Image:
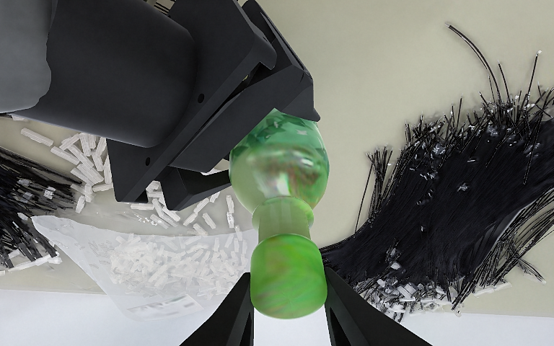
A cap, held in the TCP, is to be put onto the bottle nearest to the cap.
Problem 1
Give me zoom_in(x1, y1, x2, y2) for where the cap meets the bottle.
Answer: zoom_in(220, 200, 340, 320)
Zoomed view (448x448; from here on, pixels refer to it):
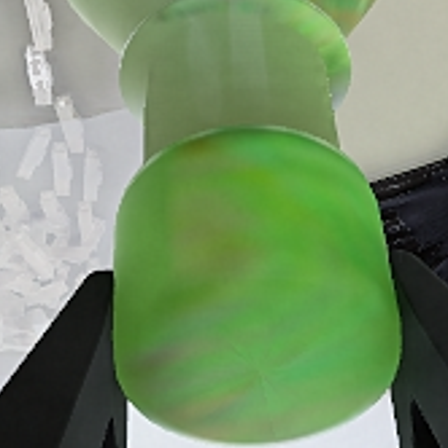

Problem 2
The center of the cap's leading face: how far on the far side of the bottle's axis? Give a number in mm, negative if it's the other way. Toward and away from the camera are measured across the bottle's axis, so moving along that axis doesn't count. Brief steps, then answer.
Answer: Leading end at (246, 218), bottle at (243, 182)
Gap along the axis ≈ 5.6 mm
Pushed straight on, it lands at (243, 179)
Its miss has a component of 3.8 px closer to the camera
Scale that way ≈ 5.27 px/mm
Offset = 3.8 / 5.27 = 0.7 mm
=> -0.7

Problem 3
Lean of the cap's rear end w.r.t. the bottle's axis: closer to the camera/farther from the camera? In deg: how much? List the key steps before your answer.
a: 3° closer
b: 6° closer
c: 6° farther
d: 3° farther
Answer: Leading end at (246, 218)
10 mm back along its center line: (252, 291)
If it were straight, that would be at (251, 297)
The difference has a component of 5.2 px closer to the camera
At about 5.27 px/mm, that's 5.2 / 5.27 = 1.0 mm
Its rear end leans asin(1.0 / 10) = 6° that way, so its leading end points farther from the camera
=> b

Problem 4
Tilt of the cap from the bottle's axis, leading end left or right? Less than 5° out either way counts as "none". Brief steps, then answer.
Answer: Leading end at (246, 218)
10 mm back along its center line: (252, 291)
If it were straight, that would be at (251, 297)
The difference has a component of 1.2 px right
At about 9.34 px/mm, that's 1.2 / 9.34 = 0.1 mm
Its rear end leans asin(0.1 / 10) = 1° that way, so its leading end points left
=> none

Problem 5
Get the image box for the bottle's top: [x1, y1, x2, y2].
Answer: [142, 115, 343, 242]

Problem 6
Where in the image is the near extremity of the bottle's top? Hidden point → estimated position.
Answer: (239, 114)

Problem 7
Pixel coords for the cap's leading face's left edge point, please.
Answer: (116, 227)
